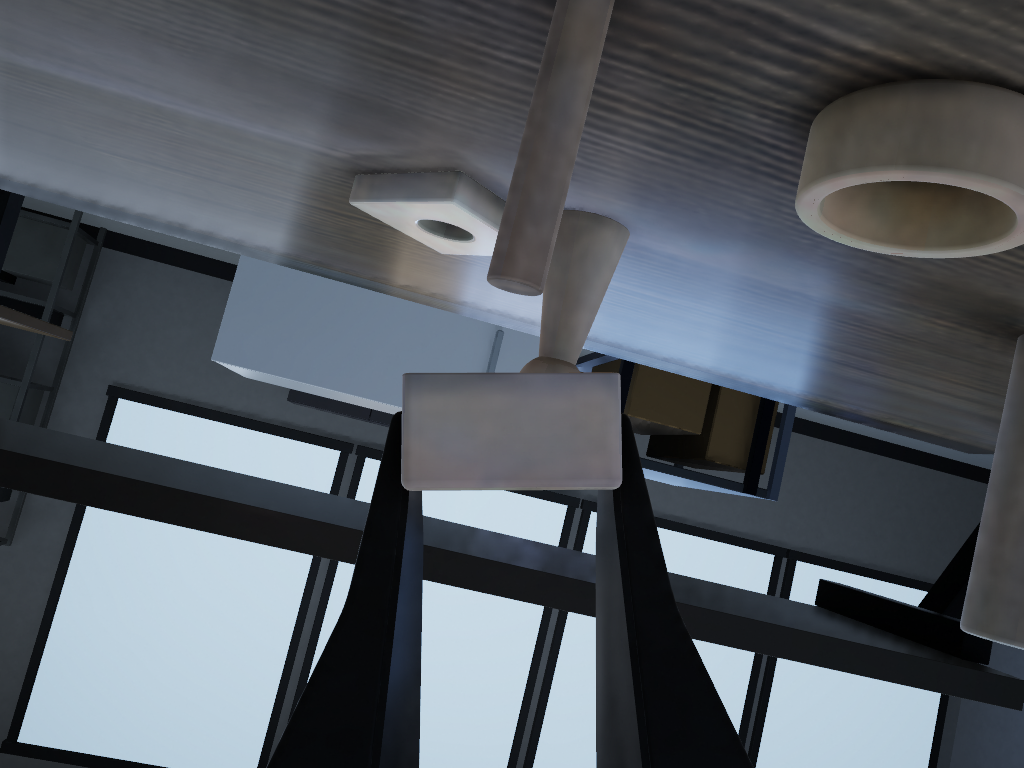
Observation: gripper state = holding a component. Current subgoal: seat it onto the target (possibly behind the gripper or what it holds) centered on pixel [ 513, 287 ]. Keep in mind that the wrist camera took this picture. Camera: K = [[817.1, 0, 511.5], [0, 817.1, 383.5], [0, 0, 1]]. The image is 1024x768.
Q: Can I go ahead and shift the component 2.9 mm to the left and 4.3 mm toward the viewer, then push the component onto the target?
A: No. Tilt the component's rear end 14° to the left, pivoting on its leading end. Then make that move, and guide it straight on.

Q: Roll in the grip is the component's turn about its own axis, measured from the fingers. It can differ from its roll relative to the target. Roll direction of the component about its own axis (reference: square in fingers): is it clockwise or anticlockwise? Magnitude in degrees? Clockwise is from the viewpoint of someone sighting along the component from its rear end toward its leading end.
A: clockwise, 1°
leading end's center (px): (510, 382)
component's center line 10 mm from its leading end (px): (510, 448)
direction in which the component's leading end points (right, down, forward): [-0.01, -1.00, 0.10]
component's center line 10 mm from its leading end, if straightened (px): (494, 447)
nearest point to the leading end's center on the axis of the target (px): (492, 375)
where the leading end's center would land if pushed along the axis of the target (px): (531, 298)
